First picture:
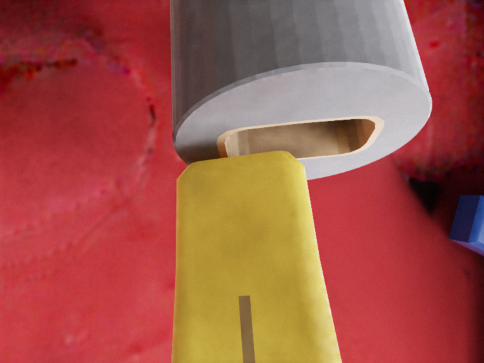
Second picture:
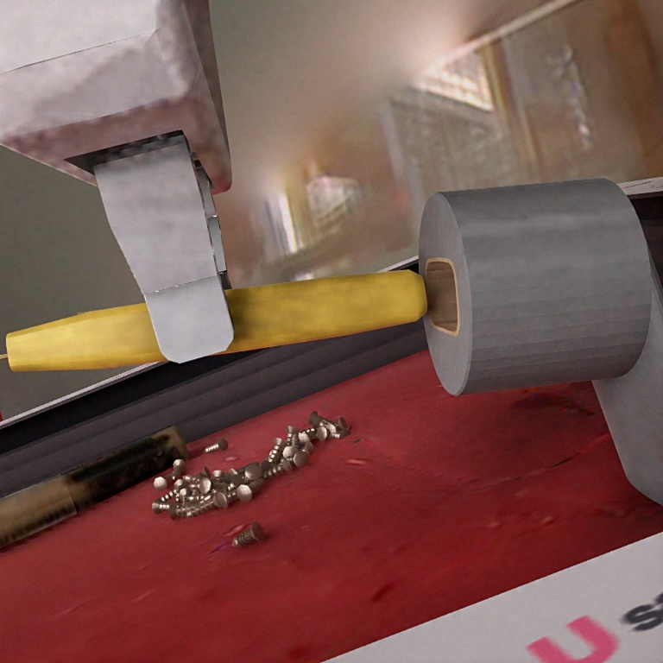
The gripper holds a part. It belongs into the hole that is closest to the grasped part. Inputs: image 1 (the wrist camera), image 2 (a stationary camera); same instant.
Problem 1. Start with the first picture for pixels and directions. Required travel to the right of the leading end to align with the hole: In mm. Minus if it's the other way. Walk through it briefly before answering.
Leading end at [240, 163], hole at [298, 142]
Gap along the axis ≈ 3.4 mm
Pushed straight in, it lands at [239, 149]
Its miss has a component of 58.8 px to the left
Scale that way ≈ 4.56 px/mm
Offset = 58.8 / 4.56 = 12.9 mm
Answer: 12.9

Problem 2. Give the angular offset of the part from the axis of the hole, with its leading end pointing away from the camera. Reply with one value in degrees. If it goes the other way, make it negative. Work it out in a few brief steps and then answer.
If it were straight, the part would be seen about 68° from end-on
It's seen about 71° from end-on
Its tail end leans 71 - 68 = 3° further from the camera, so its leading end points nearer to the camera
Answer: -3

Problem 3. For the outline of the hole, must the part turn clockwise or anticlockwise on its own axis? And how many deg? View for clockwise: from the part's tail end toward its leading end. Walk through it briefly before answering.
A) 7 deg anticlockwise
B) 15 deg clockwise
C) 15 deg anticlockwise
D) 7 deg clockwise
Across its leading end, its midline runs from [187, 170] to [296, 156]
Matched to the hole, that would run from [185, 168] to [296, 158]
So it's rolled about 7° anticlockwise
Answer: D
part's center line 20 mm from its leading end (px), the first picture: [247, 256]
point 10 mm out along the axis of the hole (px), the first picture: [304, 185]
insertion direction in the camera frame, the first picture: [-0.08, -0.94, 0.33]
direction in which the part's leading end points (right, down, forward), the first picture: [-0.07, -0.95, 0.29]
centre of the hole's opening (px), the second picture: [441, 295]
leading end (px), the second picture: [418, 295]
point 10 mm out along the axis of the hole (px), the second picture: [404, 298]
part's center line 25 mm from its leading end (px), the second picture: [330, 308]
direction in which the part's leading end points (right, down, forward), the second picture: [0.99, -0.15, 0.08]
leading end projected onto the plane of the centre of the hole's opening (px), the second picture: [430, 294]

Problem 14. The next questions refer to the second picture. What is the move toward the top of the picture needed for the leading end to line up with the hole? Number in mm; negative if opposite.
-0.4
